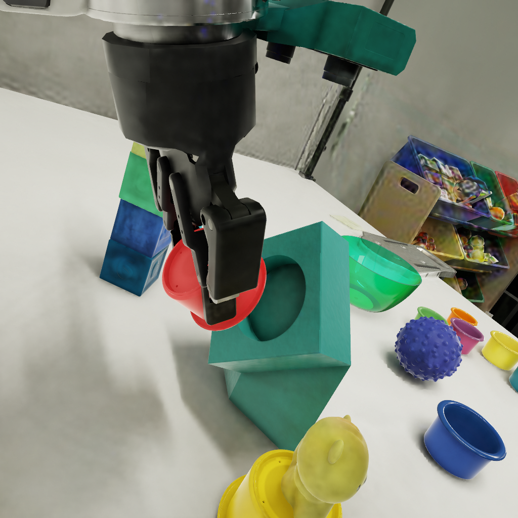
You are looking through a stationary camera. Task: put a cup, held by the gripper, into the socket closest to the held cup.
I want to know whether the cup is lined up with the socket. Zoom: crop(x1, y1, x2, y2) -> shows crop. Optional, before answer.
crop(90, 180, 320, 410)
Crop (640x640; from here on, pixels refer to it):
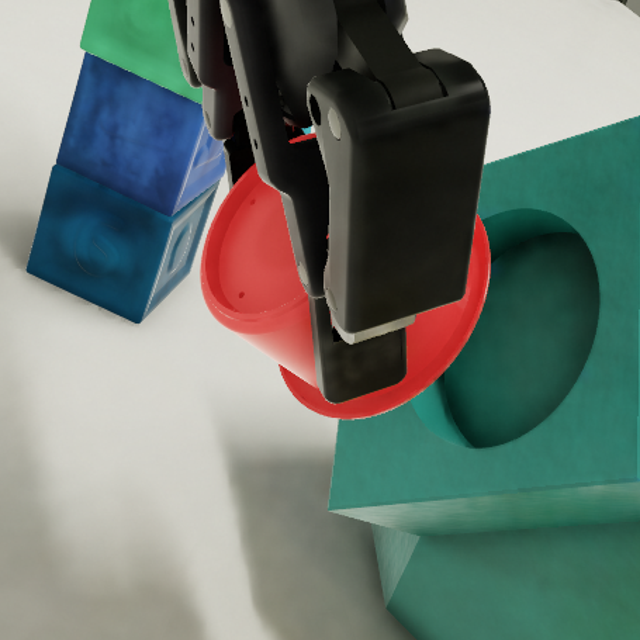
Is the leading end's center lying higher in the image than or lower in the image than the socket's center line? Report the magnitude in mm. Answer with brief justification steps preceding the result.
Leading end at (383, 299), socket at (495, 324)
Gap along the axis ≈ 41.8 mm
Pushed straight in, it lands at (479, 344)
Its miss has a component of 24.9 px down in the image
Scale that way ≈ 3.38 px/mm
Offset = 24.9 / 3.38 = 7.4 mm
So: Lower, 7.4 mm
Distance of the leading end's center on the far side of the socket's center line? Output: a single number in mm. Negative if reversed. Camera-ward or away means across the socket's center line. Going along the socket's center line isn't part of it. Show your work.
Leading end at (383, 299), socket at (495, 324)
Gap along the axis ≈ 41.8 mm
Pushed straight in, it lands at (479, 344)
Its miss has a component of 5.2 px farther from the camera
Scale that way ≈ 2.44 px/mm
Offset = 5.2 / 2.44 = 2.1 mm
So: 2.1
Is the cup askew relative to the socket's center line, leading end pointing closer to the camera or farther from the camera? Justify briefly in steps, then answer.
If it were straight, the cup would be seen about 49° from end-on
It's seen about 46° from end-on
Its back end leans 49 - 46 = 3° closer to the camera, so its leading end points farther from the camera
So: Farther
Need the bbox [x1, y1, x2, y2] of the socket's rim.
[403, 208, 600, 447]
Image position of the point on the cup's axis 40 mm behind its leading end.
(290, 230)
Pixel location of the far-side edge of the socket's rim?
(419, 288)
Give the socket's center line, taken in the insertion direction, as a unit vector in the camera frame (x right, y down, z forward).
[0.63, 0.37, 0.68]
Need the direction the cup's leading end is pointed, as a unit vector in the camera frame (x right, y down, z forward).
[0.53, 0.48, 0.70]
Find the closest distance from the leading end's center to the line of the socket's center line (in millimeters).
7.7 mm
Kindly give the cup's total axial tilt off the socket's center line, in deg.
9°
